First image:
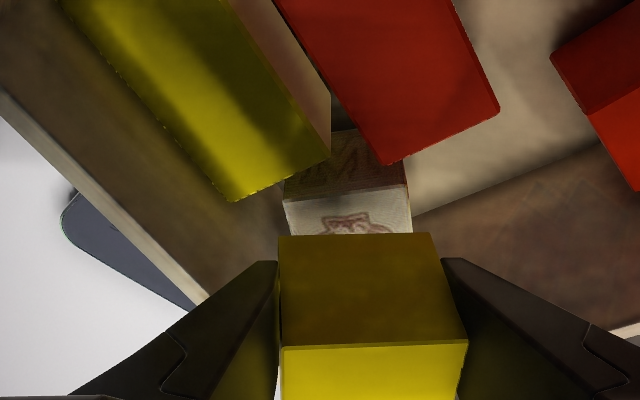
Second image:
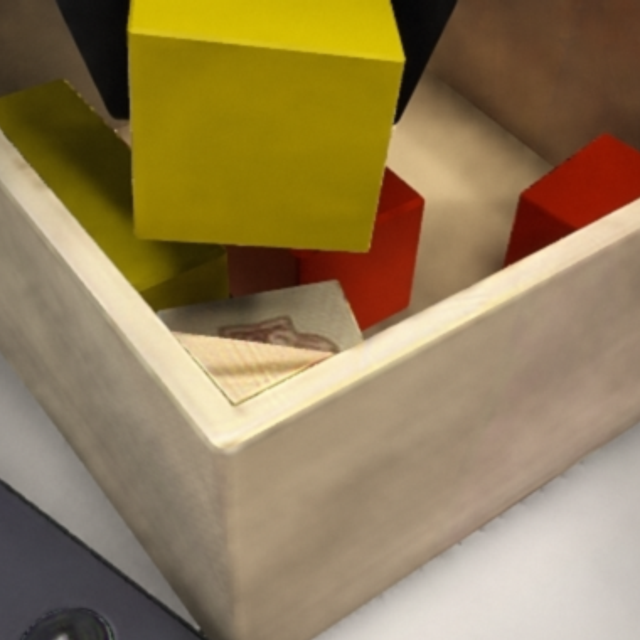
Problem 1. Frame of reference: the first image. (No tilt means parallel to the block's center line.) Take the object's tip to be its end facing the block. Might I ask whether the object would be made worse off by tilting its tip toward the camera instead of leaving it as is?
No
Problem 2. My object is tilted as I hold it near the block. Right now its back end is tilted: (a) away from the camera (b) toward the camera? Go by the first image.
b
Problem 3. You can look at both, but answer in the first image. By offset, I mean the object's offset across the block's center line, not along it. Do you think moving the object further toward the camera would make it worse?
Yes
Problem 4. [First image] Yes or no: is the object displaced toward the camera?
Yes
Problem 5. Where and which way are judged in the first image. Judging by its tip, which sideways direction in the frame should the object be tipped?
Right
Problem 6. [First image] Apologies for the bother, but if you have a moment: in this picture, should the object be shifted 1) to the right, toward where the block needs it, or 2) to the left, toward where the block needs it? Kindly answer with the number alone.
1
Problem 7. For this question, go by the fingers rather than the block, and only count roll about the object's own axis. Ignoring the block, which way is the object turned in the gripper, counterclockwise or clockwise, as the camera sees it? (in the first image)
It's turned clockwise in the gripper.
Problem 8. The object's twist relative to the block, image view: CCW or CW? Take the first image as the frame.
CW
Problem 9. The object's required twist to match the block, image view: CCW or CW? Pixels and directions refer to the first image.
CCW
